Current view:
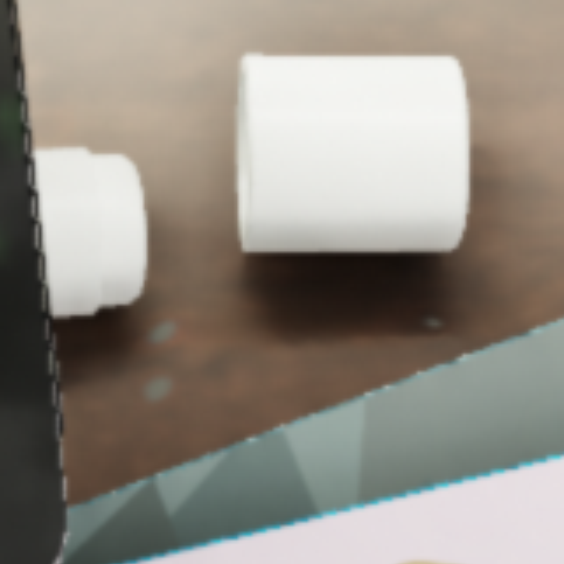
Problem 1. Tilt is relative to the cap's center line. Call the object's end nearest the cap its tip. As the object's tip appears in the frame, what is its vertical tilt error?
Tip tilted up

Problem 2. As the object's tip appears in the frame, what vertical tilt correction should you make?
Tip tilted down

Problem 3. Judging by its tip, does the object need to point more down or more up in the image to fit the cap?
down

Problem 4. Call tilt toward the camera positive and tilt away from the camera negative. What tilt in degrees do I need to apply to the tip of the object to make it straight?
+10°

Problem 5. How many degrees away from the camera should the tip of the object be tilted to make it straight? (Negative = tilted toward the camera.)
-10°

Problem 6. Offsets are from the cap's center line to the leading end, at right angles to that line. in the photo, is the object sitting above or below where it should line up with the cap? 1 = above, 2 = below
2

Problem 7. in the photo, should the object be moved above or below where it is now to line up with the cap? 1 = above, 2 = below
1

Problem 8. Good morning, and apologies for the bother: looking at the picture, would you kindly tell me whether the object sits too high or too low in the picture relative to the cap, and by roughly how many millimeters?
Too low, by 7 mm
